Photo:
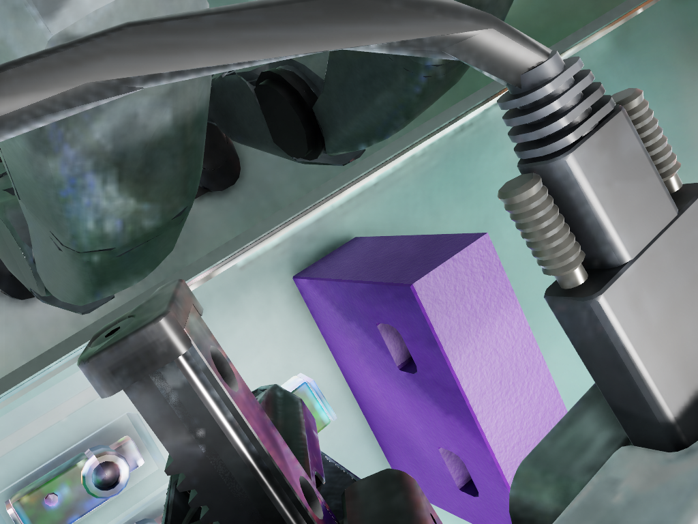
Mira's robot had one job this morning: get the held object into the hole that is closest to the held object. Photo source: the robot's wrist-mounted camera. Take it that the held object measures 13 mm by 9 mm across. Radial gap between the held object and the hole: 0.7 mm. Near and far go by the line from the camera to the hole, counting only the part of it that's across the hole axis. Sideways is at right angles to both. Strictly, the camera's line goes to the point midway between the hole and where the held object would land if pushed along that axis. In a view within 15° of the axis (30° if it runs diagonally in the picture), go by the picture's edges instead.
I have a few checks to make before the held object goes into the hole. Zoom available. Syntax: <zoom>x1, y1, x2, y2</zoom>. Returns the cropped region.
<zoom>300, 280, 470, 450</zoom>
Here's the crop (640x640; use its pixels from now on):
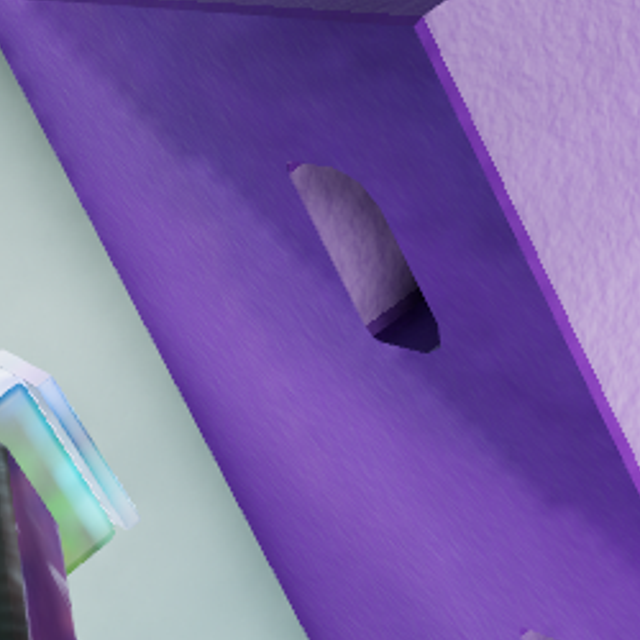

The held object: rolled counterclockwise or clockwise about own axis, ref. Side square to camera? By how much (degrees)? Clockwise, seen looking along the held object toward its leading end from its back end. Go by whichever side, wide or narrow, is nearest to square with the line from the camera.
Clockwise, 25.5°

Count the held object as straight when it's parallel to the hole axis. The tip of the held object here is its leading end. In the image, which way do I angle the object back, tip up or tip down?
Tip down

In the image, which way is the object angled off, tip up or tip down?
Tip up

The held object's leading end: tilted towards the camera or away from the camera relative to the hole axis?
Towards

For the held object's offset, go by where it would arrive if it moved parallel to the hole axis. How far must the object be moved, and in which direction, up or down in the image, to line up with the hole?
2.0 mm down

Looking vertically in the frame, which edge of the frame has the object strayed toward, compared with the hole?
The top edge

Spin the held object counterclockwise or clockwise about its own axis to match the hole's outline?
Counterclockwise
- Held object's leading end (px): [72, 432]
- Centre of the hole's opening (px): [367, 258]
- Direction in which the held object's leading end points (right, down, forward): [0.76, -0.56, 0.32]
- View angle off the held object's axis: 78.7°
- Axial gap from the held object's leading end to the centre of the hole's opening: 23.6 mm
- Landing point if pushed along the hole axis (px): [353, 231]
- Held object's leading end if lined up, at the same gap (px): [87, 460]
